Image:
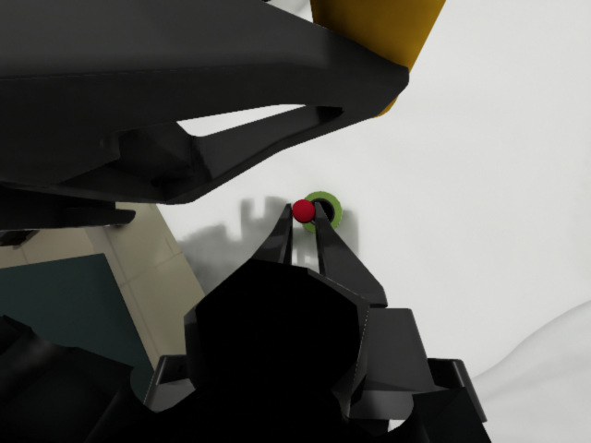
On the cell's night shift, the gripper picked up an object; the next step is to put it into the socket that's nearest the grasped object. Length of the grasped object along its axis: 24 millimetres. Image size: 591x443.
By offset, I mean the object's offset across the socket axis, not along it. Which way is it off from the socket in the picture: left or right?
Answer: Left
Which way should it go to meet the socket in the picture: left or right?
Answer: Right
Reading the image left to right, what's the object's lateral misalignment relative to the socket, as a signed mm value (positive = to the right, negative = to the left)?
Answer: -11.1 mm
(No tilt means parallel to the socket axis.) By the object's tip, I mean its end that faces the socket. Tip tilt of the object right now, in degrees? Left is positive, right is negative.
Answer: +14°
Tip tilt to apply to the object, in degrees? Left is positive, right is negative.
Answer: -14°
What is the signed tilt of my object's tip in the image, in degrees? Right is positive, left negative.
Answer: -14°
